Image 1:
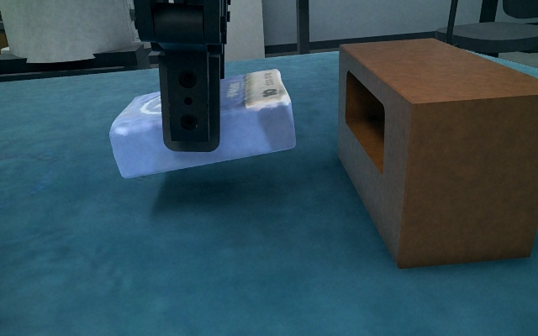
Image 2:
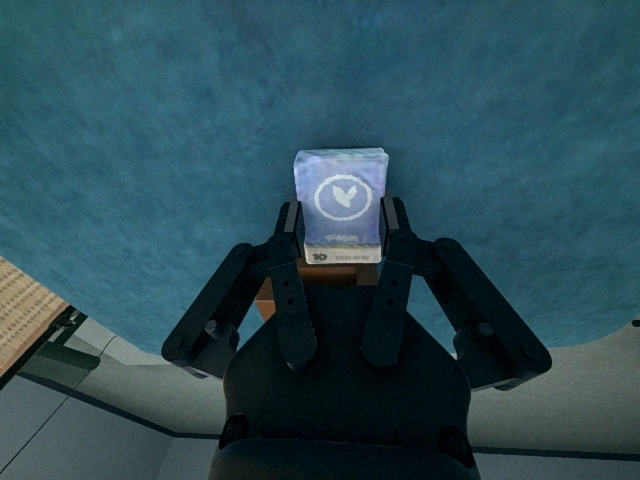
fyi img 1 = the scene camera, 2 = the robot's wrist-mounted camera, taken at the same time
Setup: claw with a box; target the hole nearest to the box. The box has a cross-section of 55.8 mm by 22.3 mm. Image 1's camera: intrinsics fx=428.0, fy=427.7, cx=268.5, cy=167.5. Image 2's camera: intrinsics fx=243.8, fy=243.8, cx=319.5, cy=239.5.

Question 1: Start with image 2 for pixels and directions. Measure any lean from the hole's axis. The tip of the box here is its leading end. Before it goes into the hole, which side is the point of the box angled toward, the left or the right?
It's angled toward the left.

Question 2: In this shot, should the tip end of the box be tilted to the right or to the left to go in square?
It should be tilted to the right.

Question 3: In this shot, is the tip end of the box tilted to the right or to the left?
It's tilted to the left.

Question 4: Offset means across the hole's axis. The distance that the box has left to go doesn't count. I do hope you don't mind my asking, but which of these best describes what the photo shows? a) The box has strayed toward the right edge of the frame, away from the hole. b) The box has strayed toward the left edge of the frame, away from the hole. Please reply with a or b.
a

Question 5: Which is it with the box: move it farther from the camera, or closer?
Move it farther from the camera, 4.0 mm.

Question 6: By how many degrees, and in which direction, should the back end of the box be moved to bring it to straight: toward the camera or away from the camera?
7°, toward the camera

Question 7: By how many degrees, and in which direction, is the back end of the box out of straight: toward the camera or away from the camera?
7°, away from the camera

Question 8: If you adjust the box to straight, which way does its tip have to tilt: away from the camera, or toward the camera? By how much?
Away from the camera, 7 degrees
